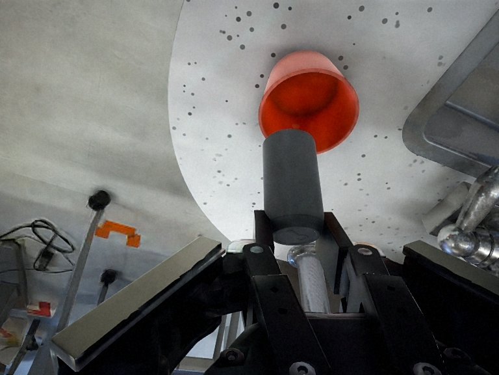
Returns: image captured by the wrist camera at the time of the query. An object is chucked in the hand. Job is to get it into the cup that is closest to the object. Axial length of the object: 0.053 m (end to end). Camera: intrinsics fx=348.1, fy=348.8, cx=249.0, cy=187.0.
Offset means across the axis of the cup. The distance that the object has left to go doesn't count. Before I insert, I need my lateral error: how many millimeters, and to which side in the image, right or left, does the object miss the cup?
13 mm, left
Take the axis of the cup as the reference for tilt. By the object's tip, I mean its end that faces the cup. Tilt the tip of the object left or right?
Left
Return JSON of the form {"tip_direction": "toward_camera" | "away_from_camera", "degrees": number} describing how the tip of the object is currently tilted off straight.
{"tip_direction": "toward_camera", "degrees": 16}
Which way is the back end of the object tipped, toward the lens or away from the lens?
Away from the lens
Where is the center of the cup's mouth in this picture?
(308, 117)
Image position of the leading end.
(288, 143)
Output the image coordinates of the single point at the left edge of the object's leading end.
(263, 146)
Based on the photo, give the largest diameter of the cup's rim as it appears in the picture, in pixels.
95
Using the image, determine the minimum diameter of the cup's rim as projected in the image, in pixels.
80
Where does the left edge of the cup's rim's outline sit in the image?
(262, 124)
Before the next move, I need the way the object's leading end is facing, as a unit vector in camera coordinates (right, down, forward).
[0.00, -0.86, 0.51]
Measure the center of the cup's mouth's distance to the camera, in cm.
20.7 cm
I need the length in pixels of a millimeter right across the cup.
1.8
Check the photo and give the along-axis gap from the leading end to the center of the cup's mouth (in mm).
22
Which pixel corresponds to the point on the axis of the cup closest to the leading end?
(312, 140)
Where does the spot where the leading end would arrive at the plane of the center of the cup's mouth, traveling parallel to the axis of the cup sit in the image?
(286, 120)
